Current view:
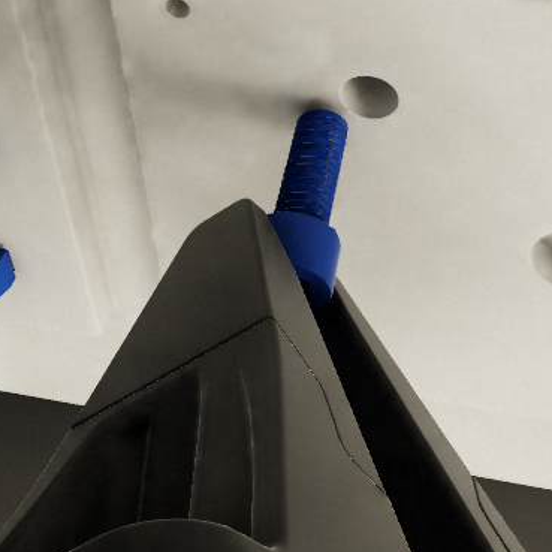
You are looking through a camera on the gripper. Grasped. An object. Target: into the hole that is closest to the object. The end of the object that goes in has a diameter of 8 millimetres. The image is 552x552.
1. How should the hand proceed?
Swing the object's rear end 3 deg towards the camera, pivoting on its leading end. Shift the object 6 mm right and 7 mm towards the camera. Then slide it straight in.
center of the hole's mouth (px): (368, 98)
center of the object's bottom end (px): (322, 125)
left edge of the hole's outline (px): (340, 91)
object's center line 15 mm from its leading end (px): (304, 205)
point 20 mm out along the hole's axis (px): (347, 202)
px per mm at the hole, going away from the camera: 4.6
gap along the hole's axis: 2 mm
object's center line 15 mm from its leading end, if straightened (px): (303, 202)
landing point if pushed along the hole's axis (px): (324, 118)
